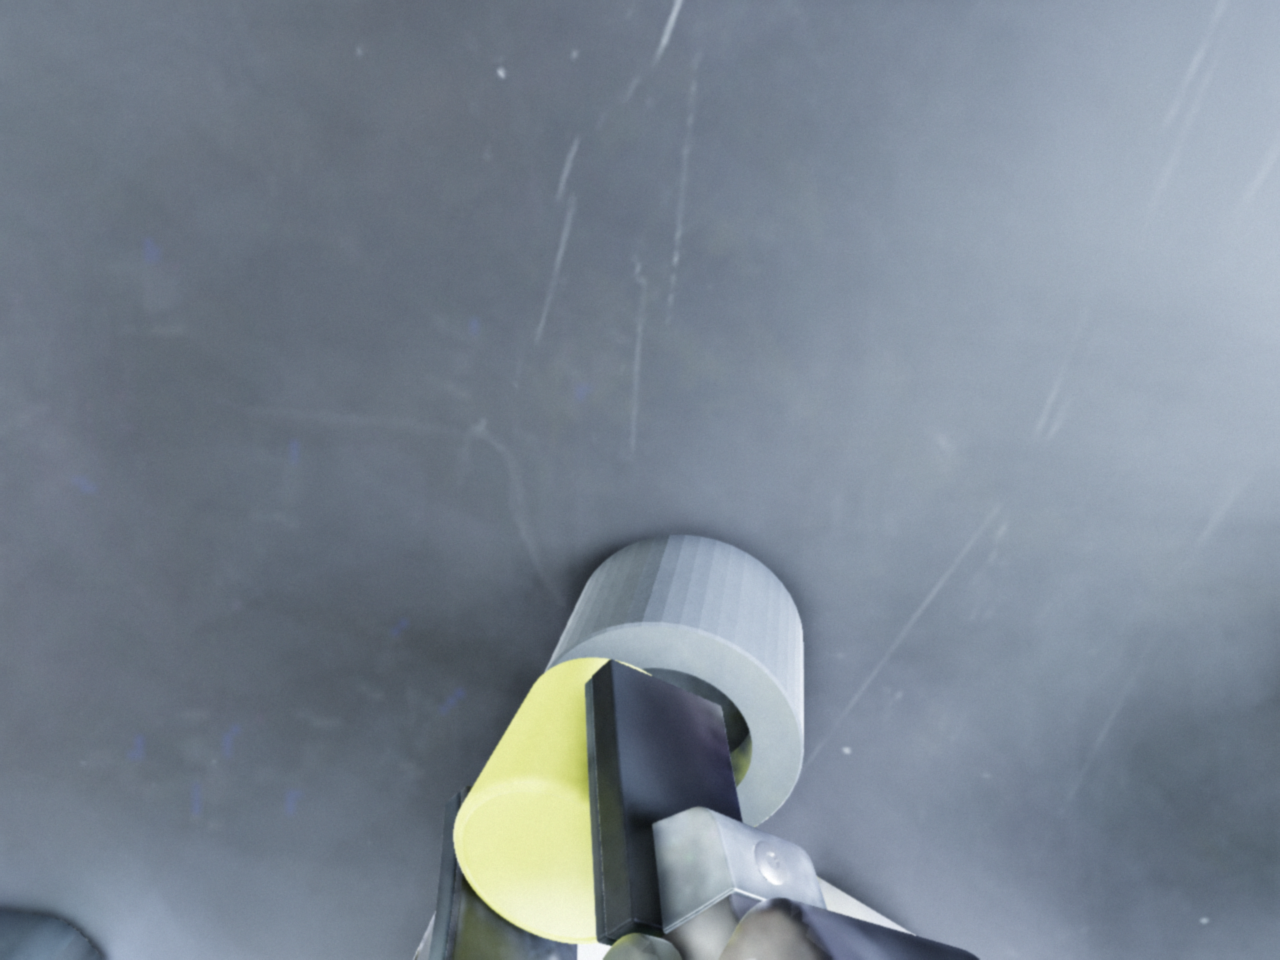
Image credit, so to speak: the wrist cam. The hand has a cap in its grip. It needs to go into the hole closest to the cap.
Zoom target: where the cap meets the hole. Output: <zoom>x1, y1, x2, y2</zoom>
<zoom>470, 480, 950, 960</zoom>
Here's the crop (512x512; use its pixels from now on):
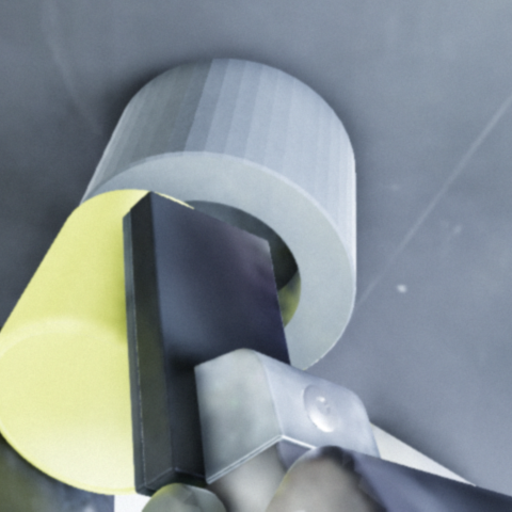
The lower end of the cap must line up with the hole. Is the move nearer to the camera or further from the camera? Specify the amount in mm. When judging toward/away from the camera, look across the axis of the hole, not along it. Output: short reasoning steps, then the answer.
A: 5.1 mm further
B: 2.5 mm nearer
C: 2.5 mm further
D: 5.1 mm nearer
Leading end at (148, 269), hole at (206, 279)
Gap along the axis ≈ 7.5 mm
Pushed straight in, it lands at (157, 240)
Its miss has a component of 23.9 px nearer to the camera
Scale that way ≈ 4.73 px/mm
Offset = 23.9 / 4.73 = 5.1 mm
So: A
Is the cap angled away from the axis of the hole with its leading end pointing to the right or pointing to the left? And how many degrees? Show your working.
Leading end at (148, 269)
20 mm back along its center line: (107, 362)
If it were straight, that would be at (118, 365)
The difference has a component of 10.6 px to the left
At about 7.2 px/mm, that's 10.6 / 7.2 = 1.5 mm
Its tail end leans asin(1.5 / 20) = 4° that way, so its leading end points to the right
So: 4° right
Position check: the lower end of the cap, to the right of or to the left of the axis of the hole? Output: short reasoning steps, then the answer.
Leading end at (148, 269), hole at (206, 279)
Gap along the axis ≈ 7.5 mm
Pushed straight in, it lands at (157, 240)
Its miss has a component of 57.6 px to the left
Scale that way ≈ 5.99 px/mm
Offset = 57.6 / 5.99 = 9.6 mm
So: Left
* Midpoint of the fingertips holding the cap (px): (112, 287)
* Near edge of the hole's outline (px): (227, 205)
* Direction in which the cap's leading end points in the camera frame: [0.25, -0.37, 0.89]
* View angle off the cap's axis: 43°
